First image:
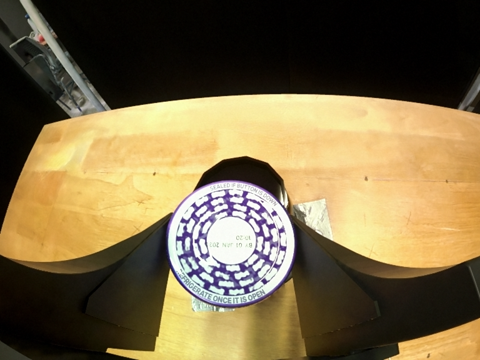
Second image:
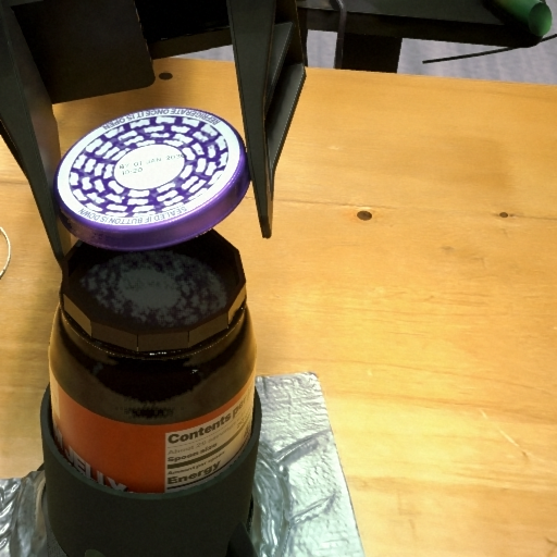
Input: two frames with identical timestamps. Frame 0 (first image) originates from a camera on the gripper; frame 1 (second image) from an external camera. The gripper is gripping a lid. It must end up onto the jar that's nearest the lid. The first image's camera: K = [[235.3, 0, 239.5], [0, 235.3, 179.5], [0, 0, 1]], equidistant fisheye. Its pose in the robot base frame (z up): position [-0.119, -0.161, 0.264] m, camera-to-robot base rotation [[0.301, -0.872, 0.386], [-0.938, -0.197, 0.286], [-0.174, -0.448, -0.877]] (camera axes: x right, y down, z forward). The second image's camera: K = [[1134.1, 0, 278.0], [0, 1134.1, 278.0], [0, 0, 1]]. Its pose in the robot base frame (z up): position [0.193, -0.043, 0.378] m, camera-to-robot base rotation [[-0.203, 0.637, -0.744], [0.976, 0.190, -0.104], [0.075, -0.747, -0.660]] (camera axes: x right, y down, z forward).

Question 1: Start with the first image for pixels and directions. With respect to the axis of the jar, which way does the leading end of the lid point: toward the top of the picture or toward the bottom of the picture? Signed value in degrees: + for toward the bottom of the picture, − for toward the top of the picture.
0.9
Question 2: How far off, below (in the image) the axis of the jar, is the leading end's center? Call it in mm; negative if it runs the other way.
30.4
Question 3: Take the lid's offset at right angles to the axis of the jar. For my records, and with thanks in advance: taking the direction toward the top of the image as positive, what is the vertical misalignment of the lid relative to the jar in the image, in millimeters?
-30.4 mm
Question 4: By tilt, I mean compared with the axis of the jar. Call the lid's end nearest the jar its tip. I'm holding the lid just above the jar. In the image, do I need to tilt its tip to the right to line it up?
Yes
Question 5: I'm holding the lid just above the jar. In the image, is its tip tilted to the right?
No
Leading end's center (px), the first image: x=231, y=243
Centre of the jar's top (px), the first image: x=237, y=198
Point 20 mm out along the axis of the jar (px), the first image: x=230, y=183
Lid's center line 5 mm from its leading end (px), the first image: x=231, y=241
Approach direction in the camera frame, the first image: [0.17, 0.45, 0.88]
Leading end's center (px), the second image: x=154, y=185
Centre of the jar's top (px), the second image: x=153, y=270
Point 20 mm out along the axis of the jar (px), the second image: x=153, y=222
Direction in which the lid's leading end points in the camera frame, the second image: [0.14, 0.72, 0.68]
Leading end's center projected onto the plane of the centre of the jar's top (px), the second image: x=154, y=212
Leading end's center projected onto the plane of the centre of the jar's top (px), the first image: x=235, y=247
